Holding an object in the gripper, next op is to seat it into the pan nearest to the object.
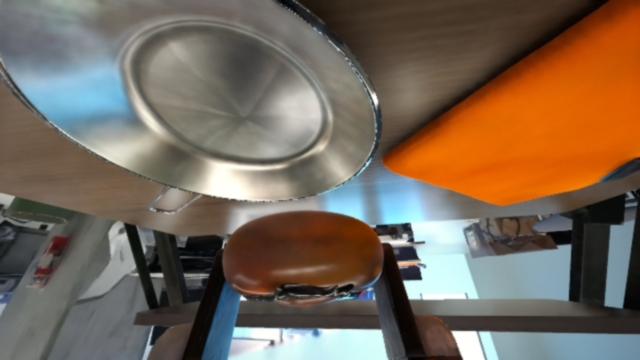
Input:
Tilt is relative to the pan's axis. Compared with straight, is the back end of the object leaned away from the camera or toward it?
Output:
Toward the camera
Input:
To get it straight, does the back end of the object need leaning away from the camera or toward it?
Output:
Away from the camera
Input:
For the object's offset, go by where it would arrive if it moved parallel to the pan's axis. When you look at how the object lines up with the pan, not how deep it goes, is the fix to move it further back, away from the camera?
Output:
No
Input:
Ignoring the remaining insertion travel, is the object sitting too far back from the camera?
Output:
Yes.
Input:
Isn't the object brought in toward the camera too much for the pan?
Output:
No
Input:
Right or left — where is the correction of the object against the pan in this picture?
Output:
Left
